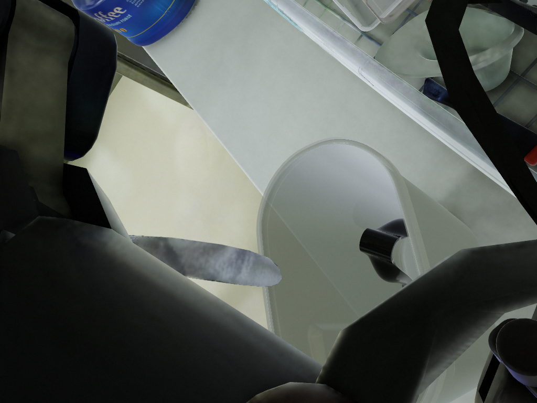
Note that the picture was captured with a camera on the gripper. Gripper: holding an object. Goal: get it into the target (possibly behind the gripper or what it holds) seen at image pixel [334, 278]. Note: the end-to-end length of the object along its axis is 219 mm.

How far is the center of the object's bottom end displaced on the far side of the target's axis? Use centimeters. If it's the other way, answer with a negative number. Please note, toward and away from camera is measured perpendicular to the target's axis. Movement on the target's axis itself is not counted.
2.8
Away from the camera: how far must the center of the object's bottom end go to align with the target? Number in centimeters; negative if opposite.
-2.8
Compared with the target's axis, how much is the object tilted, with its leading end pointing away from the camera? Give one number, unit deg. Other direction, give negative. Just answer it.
-4.6
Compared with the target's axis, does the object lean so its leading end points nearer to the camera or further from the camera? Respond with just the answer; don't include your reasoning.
nearer
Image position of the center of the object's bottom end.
[280, 277]
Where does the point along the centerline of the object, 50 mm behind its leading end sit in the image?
[215, 268]
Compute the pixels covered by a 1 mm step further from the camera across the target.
1.6
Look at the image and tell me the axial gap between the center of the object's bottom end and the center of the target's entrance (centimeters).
1.2 cm
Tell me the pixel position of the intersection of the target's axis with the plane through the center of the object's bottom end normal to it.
[323, 276]
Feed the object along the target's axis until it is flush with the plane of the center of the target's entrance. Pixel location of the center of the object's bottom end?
[293, 279]
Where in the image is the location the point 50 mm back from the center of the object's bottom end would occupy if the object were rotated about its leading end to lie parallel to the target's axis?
[221, 269]
